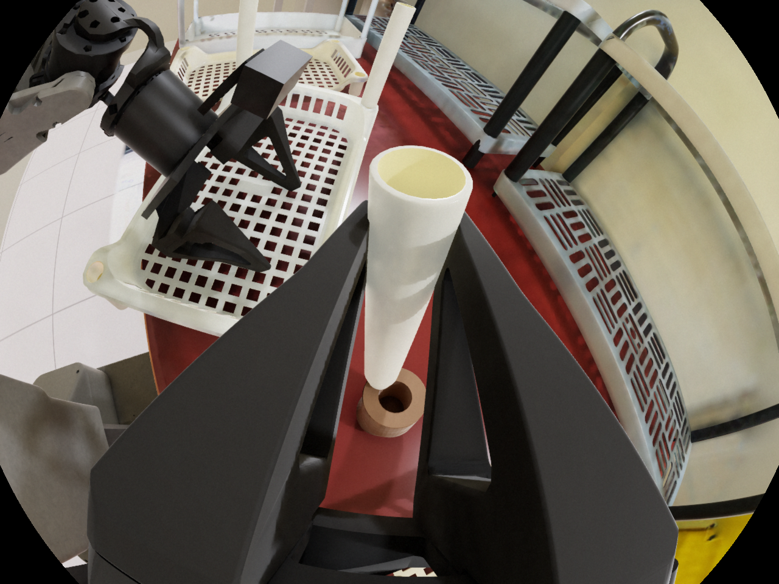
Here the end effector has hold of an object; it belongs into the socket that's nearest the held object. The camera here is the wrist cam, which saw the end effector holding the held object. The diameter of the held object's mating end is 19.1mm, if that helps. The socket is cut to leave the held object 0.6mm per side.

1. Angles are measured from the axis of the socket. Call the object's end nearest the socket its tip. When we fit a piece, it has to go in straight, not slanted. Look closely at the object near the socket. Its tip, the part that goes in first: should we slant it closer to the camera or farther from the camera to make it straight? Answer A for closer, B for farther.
A
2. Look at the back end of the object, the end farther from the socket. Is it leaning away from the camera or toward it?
Toward it
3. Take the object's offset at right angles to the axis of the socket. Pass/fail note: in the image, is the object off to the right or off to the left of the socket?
Off to the left
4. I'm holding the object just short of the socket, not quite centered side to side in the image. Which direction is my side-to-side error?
Leftward.
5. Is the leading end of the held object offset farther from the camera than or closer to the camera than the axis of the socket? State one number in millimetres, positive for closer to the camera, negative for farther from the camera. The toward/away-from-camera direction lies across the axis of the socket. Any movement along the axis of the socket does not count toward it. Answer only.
-7.9
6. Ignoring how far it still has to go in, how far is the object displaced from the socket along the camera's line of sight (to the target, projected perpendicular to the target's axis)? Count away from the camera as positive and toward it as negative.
+7.9 mm
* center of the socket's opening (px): x=395, y=396
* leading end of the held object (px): x=379, y=377
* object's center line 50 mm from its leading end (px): x=386, y=349
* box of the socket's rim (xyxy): [378, 380, 412, 412]
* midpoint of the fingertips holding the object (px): x=409, y=221
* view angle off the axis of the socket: 18 deg
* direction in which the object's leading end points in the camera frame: [-0.08, 0.53, 0.85]
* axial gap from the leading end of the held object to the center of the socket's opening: 2.1 mm
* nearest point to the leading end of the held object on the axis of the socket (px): x=395, y=395
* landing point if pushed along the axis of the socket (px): x=379, y=379
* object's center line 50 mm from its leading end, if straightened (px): x=387, y=340
